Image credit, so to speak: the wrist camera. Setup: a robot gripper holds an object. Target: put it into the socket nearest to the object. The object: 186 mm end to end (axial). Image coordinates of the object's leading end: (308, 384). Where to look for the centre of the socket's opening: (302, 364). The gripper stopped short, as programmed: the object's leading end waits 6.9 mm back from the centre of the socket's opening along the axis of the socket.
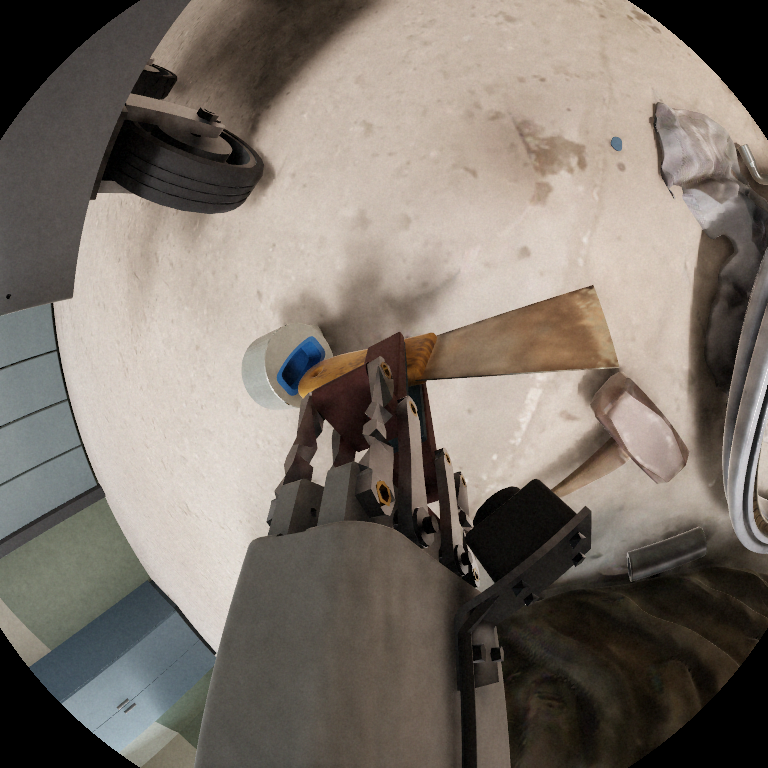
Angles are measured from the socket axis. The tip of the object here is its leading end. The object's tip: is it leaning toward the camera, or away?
toward

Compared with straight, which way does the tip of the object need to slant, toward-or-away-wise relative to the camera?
Away from the camera

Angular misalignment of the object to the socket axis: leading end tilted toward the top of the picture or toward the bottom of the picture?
down

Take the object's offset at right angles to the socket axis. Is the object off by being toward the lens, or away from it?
Toward the lens, 2.9 mm.

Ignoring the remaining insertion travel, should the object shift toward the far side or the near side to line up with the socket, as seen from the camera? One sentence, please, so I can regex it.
It should shift toward the far side.

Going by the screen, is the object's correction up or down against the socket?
The correction is up on the screen.

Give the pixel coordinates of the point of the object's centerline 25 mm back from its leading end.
(332, 378)

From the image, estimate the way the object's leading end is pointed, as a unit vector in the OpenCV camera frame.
[-0.78, 0.15, 0.61]

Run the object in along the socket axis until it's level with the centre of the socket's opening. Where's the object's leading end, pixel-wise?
(303, 385)

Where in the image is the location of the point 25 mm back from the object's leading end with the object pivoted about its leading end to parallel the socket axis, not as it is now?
(331, 380)
